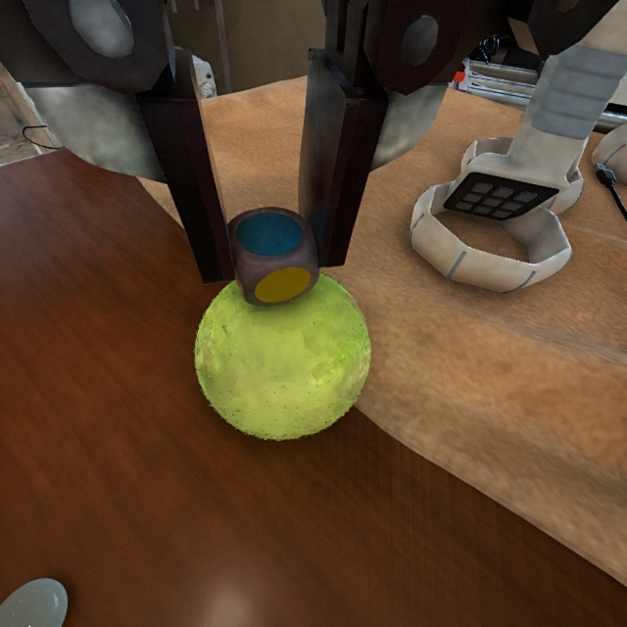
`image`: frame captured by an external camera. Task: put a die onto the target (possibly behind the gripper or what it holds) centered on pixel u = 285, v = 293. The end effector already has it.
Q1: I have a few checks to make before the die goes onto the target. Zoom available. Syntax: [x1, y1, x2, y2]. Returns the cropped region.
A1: [180, 180, 360, 360]
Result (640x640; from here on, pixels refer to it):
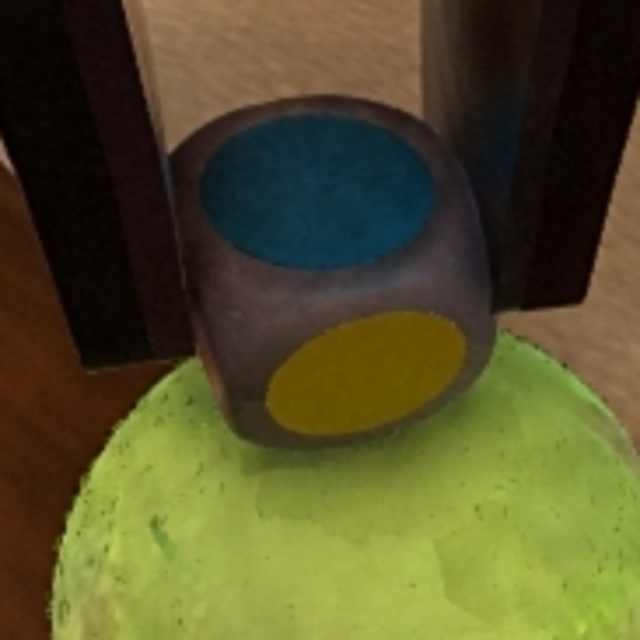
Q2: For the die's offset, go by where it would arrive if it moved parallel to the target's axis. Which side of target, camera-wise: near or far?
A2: Far.
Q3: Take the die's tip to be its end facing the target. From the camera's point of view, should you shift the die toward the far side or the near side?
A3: The near side
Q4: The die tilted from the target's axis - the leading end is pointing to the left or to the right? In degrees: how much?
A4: 1° left
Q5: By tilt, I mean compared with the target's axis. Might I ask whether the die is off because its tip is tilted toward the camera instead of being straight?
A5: No
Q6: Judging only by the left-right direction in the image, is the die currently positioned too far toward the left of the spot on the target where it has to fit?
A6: Yes
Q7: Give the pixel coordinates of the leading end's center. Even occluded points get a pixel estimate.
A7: (329, 353)
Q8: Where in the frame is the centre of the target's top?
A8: (376, 403)
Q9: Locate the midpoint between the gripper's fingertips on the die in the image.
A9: (317, 244)
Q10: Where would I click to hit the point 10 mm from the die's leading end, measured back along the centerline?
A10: (326, 273)
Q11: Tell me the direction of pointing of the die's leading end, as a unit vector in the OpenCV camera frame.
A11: [-0.10, 0.49, 0.86]
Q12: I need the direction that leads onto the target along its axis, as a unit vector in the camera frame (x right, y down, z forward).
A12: [-0.08, 0.60, 0.79]
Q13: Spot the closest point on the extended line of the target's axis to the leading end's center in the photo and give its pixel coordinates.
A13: (376, 377)
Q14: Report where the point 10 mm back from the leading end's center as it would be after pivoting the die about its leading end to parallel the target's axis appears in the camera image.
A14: (324, 260)
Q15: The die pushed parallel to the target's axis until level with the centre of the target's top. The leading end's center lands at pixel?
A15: (330, 379)
